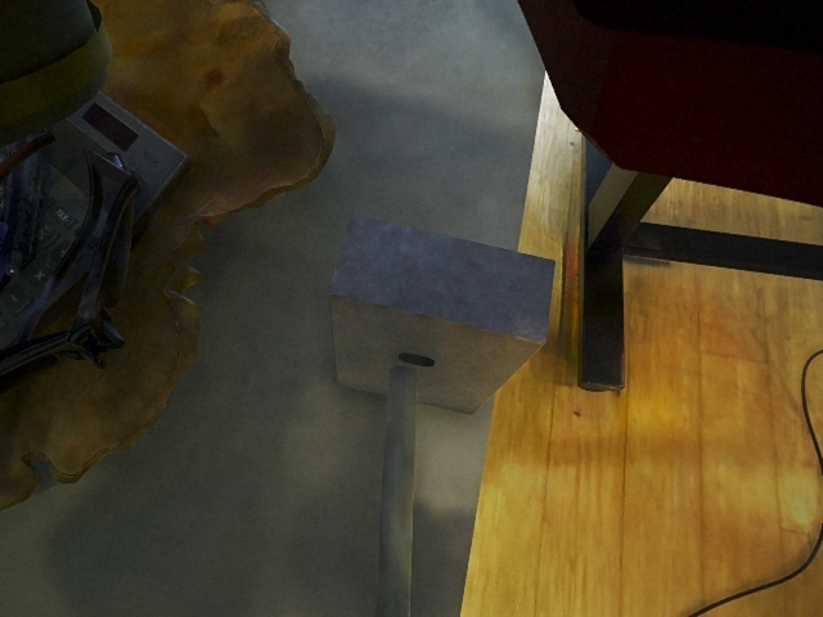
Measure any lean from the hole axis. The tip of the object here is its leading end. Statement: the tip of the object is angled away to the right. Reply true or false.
false
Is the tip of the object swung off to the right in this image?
No.
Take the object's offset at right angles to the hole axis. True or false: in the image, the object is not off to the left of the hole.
False
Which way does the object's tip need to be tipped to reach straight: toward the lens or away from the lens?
Toward the lens, by 14.7°.
